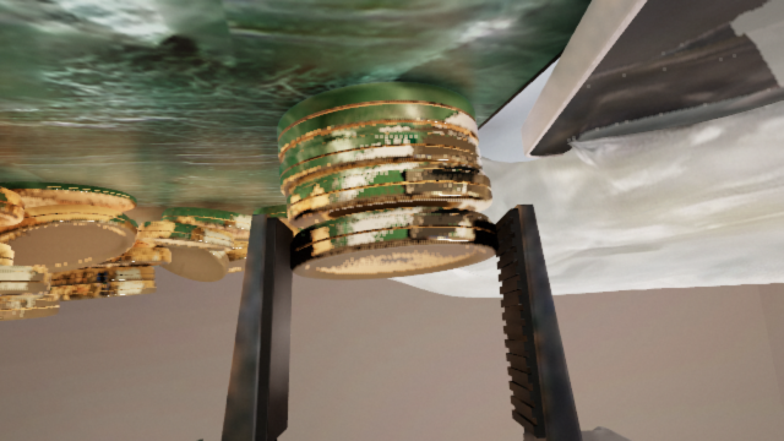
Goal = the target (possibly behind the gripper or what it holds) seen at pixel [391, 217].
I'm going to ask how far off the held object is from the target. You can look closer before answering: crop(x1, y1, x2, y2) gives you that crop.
crop(180, 0, 600, 420)
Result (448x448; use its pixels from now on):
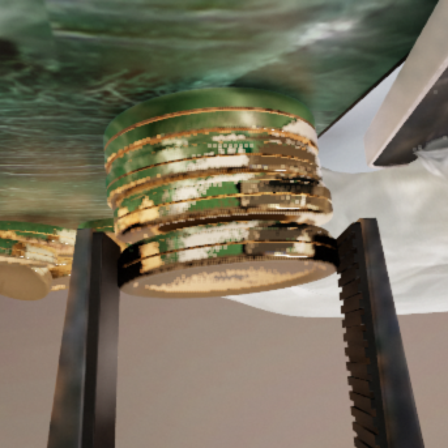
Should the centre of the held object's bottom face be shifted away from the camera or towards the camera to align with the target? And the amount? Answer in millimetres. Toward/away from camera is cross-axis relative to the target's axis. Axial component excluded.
Unclear from this view: somewhere between 10.0 mm towards and 5.0 mm away. I'd look again from closer, or from another side.
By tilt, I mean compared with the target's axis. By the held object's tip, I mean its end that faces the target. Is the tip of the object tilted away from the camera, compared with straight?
Yes
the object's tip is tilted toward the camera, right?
no
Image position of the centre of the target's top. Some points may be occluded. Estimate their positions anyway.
(225, 232)
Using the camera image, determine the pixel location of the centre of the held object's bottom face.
(226, 251)
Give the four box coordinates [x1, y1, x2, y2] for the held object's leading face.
[120, 219, 331, 272]
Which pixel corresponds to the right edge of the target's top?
(330, 222)
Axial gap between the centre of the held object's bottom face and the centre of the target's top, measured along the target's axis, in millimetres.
6.8 mm
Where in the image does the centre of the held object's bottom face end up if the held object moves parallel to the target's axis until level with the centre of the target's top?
(224, 232)
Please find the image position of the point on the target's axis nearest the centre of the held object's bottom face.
(226, 251)
